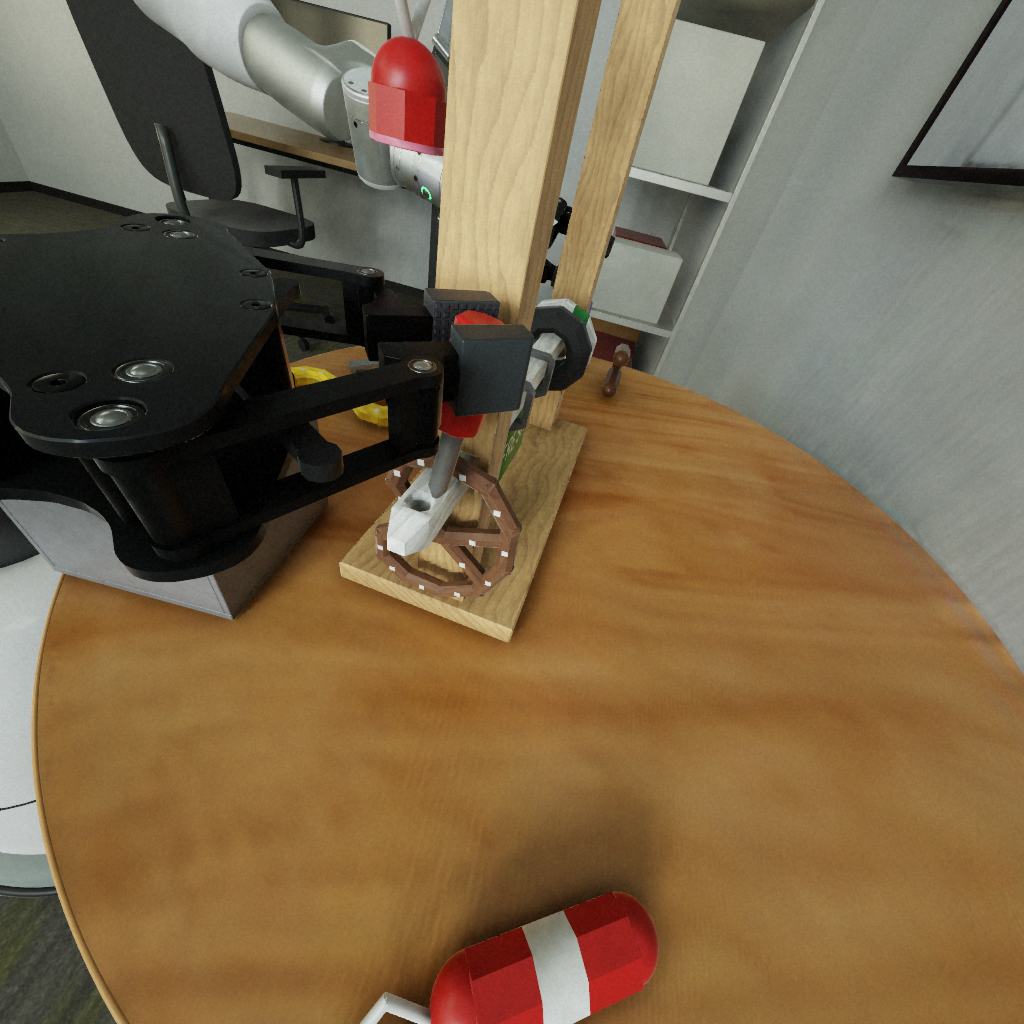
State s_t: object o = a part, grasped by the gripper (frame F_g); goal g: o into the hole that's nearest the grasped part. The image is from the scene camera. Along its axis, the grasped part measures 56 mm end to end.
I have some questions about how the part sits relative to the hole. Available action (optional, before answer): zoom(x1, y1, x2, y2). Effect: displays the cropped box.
zoom(370, 430, 500, 560)
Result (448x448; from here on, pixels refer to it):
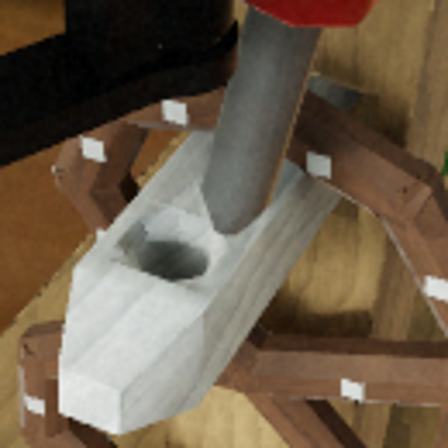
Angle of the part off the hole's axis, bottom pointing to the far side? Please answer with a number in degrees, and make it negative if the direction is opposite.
0
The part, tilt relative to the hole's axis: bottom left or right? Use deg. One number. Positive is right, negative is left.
-8
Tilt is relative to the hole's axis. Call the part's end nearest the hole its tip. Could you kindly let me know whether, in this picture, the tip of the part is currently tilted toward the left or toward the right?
The tip is tilted toward the left.
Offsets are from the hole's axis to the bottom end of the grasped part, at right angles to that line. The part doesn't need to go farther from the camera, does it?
Yes, it does.
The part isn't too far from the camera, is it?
No, it isn't.
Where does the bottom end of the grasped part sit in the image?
(226, 228)
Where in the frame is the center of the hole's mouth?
(175, 245)
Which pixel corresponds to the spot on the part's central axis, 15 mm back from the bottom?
(262, 100)
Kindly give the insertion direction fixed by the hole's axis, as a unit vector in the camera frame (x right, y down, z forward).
[-0.19, 0.73, 0.66]
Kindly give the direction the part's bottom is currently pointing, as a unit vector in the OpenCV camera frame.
[-0.32, 0.71, 0.62]
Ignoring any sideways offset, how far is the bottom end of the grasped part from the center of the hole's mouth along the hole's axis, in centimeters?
0.35 cm
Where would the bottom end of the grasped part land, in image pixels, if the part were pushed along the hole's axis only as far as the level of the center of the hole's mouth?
(223, 256)
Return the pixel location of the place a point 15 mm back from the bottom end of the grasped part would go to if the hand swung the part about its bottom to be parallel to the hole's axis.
(238, 97)
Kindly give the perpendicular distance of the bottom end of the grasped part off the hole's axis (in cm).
0.47
